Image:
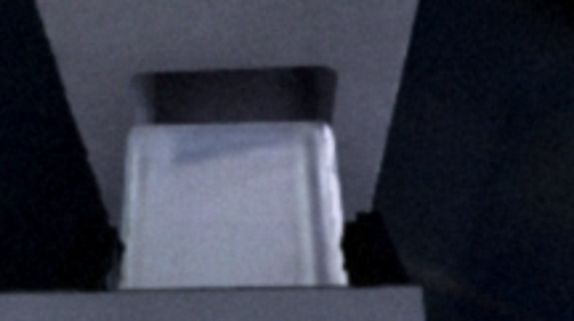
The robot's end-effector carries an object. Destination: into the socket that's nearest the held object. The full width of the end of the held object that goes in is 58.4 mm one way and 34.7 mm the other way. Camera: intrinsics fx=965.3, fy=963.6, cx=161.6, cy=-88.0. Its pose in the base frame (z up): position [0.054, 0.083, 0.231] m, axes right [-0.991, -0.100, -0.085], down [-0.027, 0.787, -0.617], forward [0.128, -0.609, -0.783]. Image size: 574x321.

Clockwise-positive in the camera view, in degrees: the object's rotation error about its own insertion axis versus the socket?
-2°
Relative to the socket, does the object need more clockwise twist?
Yes.
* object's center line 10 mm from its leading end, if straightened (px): [237, 239]
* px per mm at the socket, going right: 5.1
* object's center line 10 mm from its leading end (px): [237, 238]
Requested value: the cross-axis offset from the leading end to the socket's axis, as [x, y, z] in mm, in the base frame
[0.0, 0.0, -2.2]
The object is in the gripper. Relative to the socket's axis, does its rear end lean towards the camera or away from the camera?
towards
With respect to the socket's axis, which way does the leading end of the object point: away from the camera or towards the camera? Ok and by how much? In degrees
3° away
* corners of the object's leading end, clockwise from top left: [130, 119], [326, 112], [322, 242], [164, 245]
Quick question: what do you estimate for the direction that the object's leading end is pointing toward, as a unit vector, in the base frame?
[0.08, -1.00, -0.06]
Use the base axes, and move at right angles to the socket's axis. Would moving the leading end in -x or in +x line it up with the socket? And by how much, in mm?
0.0 mm
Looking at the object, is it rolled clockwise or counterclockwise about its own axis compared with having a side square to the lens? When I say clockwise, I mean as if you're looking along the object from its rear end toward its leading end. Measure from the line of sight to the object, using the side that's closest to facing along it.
counterclockwise
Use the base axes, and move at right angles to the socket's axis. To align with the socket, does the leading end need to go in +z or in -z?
-z
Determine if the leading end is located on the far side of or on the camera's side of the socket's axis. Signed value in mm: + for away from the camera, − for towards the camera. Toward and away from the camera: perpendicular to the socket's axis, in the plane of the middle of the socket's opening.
-2.2
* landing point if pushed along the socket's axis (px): [234, 138]
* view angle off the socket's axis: 65°
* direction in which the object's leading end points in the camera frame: [0.02, -0.75, 0.66]
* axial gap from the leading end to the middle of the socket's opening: 9.8 mm
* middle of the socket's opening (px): [234, 143]
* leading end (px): [235, 187]
